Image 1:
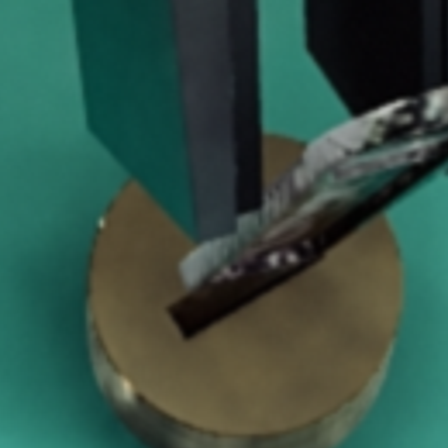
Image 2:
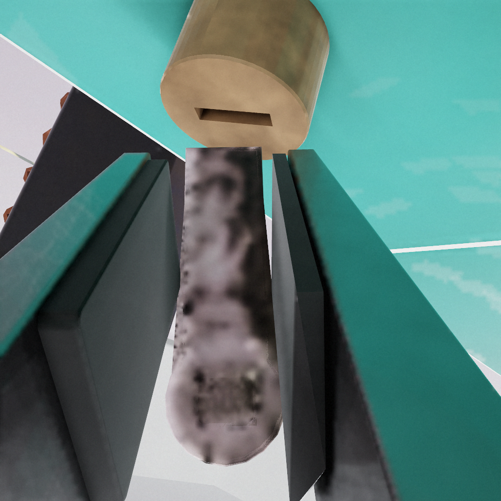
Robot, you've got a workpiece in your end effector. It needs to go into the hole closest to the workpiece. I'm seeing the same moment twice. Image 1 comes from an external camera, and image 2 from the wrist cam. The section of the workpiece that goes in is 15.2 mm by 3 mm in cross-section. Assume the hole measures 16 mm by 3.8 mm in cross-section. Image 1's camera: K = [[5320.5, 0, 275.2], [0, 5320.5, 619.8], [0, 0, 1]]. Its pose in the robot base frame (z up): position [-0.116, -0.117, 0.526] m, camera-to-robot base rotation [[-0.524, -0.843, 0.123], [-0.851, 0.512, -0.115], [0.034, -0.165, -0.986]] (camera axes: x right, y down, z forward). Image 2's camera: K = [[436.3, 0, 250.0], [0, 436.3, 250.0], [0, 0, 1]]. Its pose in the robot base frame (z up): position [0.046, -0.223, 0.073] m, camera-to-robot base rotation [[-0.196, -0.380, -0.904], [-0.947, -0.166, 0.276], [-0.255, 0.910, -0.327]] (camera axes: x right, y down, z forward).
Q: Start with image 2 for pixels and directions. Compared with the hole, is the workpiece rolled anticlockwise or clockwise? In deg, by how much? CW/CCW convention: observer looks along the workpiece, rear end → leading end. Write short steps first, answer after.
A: Across its leading end, its midline runs from (186, 150) to (261, 149)
Matched to the hole, that would run from (188, 154) to (260, 145)
So it's rolled about 13° clockwise
So: 13° clockwise

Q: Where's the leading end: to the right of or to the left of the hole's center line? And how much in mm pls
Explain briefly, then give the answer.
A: Leading end at (224, 150), hole at (233, 116)
Gap along the axis ≈ 8.1 mm
Pushed straight in, it lands at (235, 116)
Its miss has a component of 1.7 px to the right
Scale that way ≈ 5.02 px/mm
Offset = 1.7 / 5.02 = 0.3 mm
So: 0.3 mm right

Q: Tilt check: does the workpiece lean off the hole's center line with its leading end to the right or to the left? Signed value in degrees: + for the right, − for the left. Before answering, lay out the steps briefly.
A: Leading end at (224, 150)
50 mm back along its center line: (225, 425)
If it were straight, that would be at (136, 415)
The difference has a component of 88.6 px to the right
At about 6.21 px/mm, that's 88.6 / 6.21 = 14.3 mm
Its rear end leans asin(14.3 / 50) = 17° that way, so its leading end points to the left
So: -17
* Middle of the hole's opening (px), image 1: (245, 282)
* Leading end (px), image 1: (251, 259)
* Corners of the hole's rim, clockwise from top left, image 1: (165, 308), (305, 225), (325, 257), (186, 340)
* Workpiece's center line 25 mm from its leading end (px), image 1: (336, 193)
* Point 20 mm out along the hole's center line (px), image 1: (251, 234)
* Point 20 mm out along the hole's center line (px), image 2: (204, 203)
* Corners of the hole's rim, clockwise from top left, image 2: (194, 107), (269, 113), (272, 126), (199, 119)
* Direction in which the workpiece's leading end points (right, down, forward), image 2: [-0.02, -0.96, 0.27]
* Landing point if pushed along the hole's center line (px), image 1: (248, 278)
